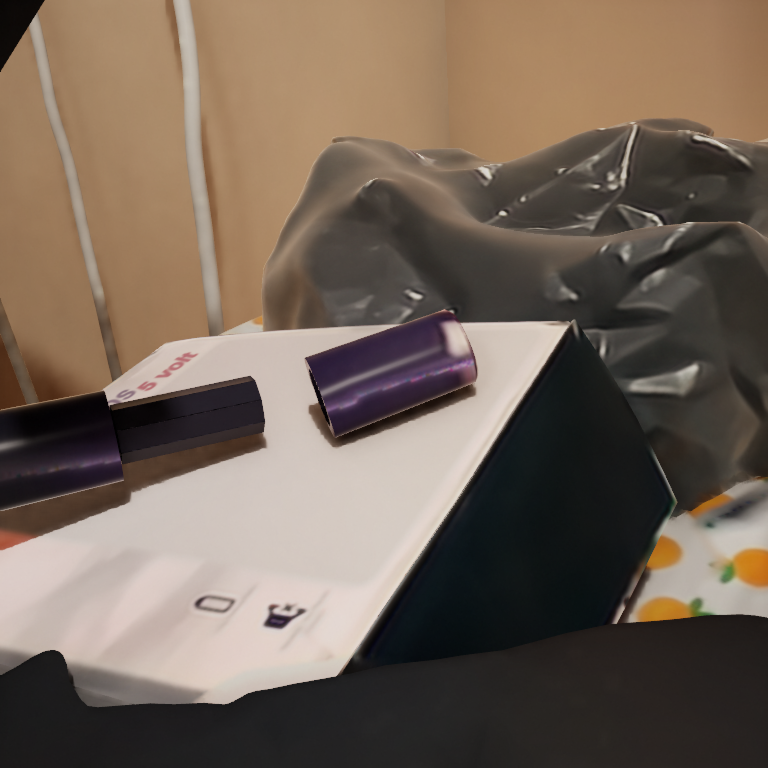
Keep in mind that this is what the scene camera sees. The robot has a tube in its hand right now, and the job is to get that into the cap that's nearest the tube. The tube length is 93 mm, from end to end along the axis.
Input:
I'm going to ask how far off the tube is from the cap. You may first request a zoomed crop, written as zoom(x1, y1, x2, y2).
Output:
zoom(80, 210, 460, 590)
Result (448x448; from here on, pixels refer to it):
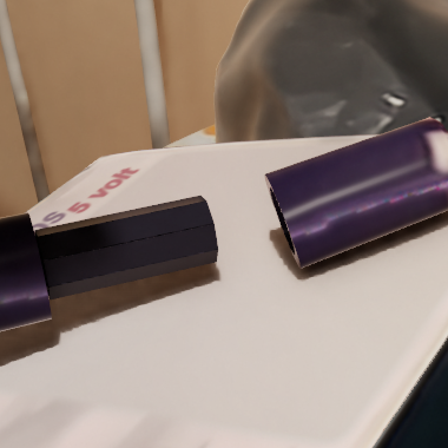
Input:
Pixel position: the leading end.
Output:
[208, 228]
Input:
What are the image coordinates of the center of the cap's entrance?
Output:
[282, 220]
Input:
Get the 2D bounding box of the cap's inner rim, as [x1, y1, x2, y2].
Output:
[270, 186, 295, 255]
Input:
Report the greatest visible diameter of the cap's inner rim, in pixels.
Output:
73
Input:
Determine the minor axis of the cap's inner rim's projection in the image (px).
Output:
6
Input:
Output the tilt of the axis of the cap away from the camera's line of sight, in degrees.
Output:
85
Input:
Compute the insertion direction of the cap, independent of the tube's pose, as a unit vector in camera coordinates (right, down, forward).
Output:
[0.93, -0.34, 0.14]
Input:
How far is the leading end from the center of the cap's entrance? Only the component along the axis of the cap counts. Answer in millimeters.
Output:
14 mm
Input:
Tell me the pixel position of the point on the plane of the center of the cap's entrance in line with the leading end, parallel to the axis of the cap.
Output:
[274, 204]
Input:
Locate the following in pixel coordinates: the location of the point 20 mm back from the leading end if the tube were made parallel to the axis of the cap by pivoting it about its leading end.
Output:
[113, 263]
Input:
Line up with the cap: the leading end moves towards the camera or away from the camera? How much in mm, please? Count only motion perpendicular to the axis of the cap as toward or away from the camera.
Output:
Unclear from this view: probably between 15 mm towards and 2 mm towards. I'd look again from closer, or from another side.
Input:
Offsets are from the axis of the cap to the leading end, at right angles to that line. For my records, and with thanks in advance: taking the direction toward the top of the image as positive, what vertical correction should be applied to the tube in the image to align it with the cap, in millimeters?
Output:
-4 mm
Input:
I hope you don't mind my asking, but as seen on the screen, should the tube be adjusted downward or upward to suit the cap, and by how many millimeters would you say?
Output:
Downward, 4 mm
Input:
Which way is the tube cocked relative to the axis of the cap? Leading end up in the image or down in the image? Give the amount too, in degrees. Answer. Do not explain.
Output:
8 degrees down
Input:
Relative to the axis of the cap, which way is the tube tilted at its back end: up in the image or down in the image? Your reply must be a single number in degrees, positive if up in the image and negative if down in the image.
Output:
8
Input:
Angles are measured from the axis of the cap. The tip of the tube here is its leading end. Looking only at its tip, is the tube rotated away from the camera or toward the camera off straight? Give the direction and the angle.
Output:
Away from the camera, 10°
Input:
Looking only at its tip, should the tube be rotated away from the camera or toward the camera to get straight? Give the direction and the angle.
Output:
Toward the camera, 10°
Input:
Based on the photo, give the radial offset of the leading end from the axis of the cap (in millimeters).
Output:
6
